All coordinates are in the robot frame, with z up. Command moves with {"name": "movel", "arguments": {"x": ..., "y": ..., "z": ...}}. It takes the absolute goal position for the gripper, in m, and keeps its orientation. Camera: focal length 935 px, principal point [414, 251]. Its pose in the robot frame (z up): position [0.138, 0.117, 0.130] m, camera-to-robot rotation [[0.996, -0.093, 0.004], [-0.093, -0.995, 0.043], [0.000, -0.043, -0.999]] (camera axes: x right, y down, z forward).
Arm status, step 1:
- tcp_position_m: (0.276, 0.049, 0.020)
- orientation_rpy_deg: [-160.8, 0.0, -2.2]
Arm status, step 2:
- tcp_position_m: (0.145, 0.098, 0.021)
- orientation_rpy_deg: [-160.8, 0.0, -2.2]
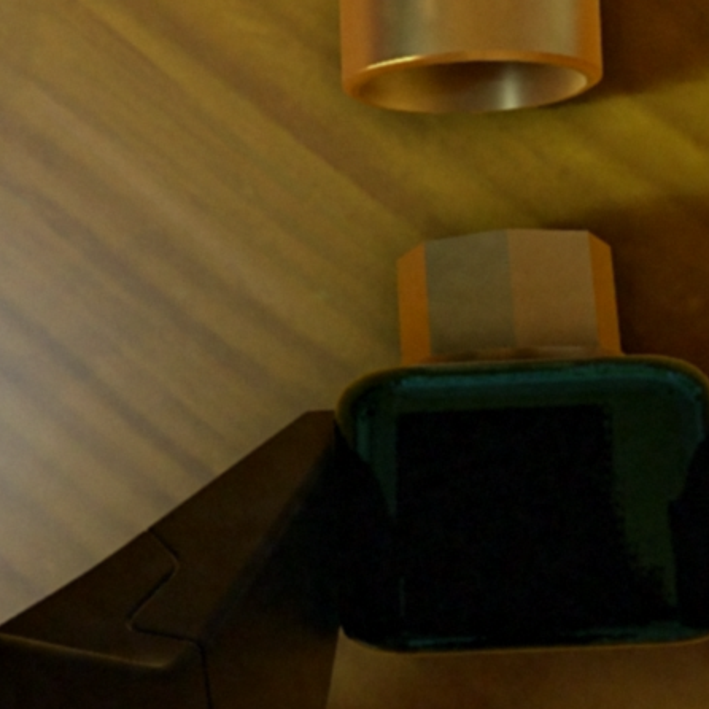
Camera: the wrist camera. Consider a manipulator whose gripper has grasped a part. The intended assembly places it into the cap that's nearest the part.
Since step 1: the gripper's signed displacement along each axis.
(-0.131, 0.049, 0.001)

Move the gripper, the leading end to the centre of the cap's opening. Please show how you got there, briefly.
Now at (0.145, 0.098, 0.021)
Move by (-0.002, 0.019, 0.002)
x: 0.145 - 0.002 = 0.143
y: 0.098 + 0.019 = 0.117
z: 0.021 + 0.002 = 0.023
So: {"name": "movel", "arguments": {"x": 0.143, "y": 0.117, "z": 0.023}}
